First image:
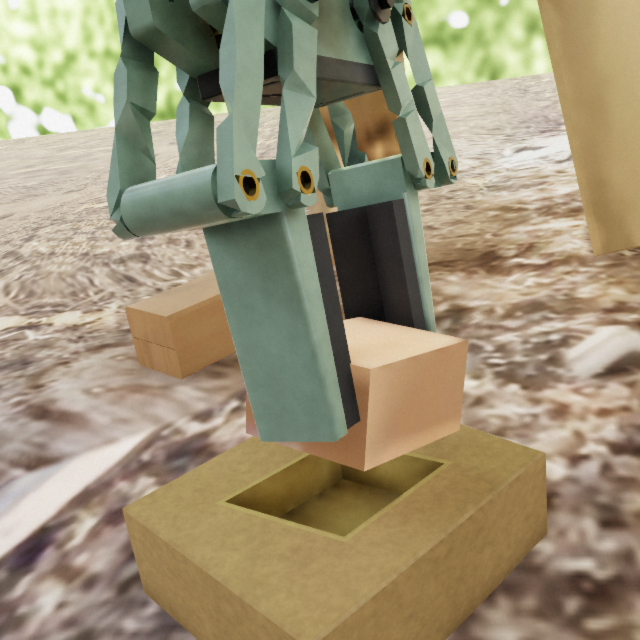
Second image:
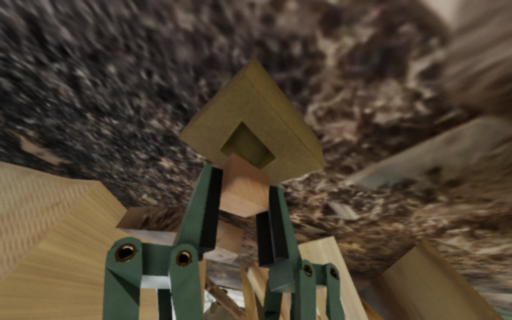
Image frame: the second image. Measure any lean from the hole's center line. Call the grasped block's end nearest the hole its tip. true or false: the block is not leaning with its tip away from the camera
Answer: true
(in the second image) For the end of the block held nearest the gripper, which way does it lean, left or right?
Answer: right
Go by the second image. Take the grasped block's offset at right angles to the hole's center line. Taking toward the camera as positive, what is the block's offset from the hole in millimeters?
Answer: -7 mm
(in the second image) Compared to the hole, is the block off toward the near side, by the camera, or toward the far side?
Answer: Toward the far side, 7 mm.
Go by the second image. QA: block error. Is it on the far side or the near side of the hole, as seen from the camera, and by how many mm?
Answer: Far side, 7 mm
